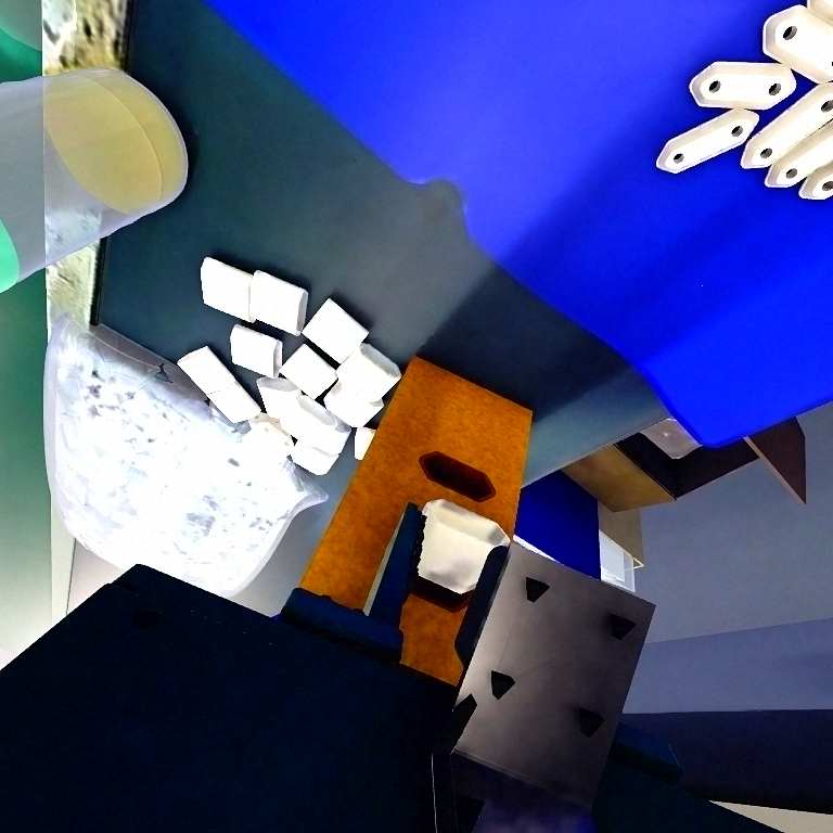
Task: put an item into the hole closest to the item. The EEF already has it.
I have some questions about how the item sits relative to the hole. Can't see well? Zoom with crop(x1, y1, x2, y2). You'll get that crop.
crop(350, 500, 510, 660)
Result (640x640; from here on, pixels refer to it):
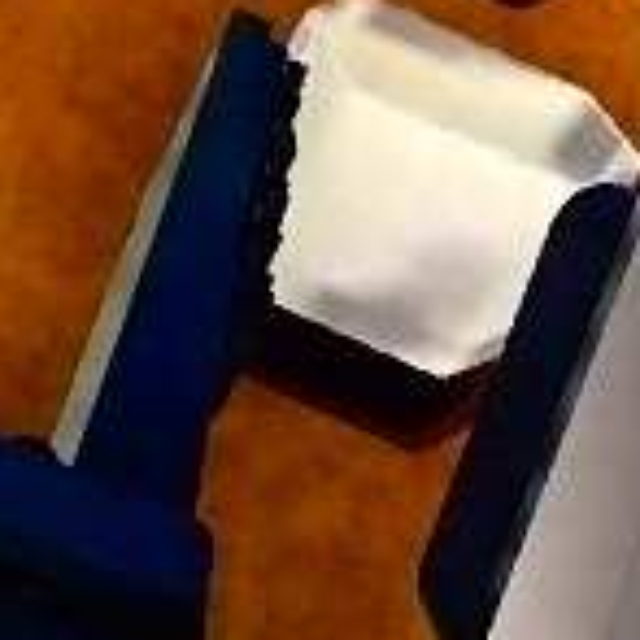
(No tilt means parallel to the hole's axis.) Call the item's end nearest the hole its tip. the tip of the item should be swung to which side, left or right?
right
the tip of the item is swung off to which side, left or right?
left
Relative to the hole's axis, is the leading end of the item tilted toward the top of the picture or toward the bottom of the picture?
down
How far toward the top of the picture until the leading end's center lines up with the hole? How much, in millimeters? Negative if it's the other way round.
0
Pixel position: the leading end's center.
(346, 282)
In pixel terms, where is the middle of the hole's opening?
(314, 311)
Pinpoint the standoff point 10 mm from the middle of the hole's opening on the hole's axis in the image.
(347, 278)
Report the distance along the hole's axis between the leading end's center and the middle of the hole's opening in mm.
10 mm
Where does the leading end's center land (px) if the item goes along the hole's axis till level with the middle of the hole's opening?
(314, 315)
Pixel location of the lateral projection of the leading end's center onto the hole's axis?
(346, 279)
